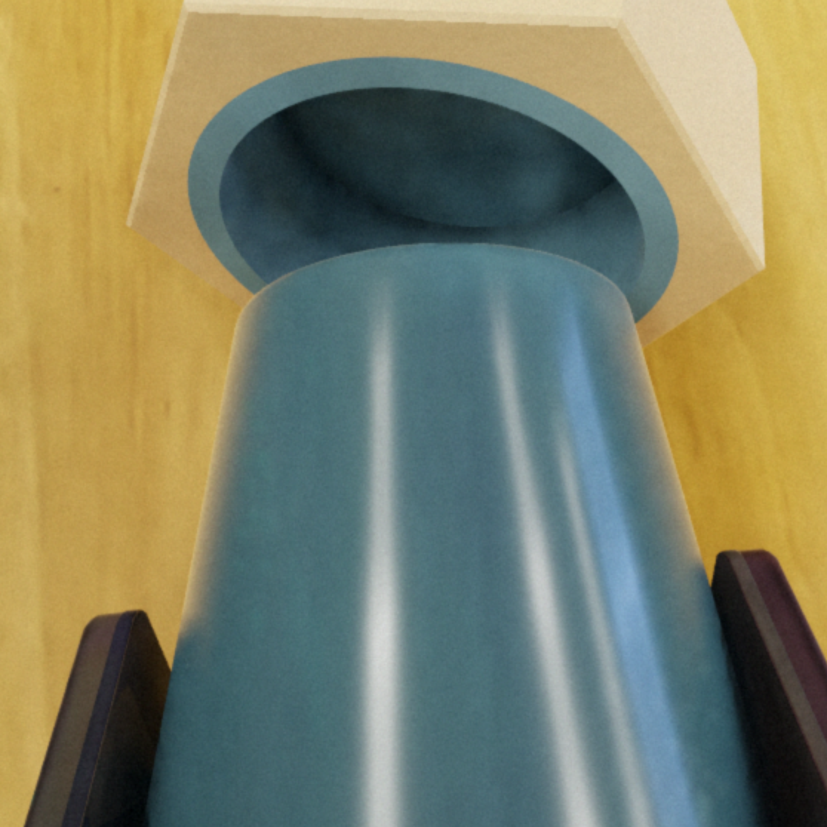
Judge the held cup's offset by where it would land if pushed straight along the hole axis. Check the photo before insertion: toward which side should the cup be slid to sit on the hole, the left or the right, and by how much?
The left, 3 mm
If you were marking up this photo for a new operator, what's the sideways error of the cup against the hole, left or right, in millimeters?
Right, 3 mm
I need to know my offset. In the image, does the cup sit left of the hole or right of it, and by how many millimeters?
Right of it, 3 mm
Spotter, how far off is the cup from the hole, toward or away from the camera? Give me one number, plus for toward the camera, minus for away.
+3 mm
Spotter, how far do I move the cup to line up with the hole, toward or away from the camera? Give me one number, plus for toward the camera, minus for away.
-3 mm
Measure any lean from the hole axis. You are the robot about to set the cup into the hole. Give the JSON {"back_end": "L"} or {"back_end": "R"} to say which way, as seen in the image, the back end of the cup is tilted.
{"back_end": "R"}
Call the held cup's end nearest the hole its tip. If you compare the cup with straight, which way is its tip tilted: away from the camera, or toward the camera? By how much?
Toward the camera, 9 degrees
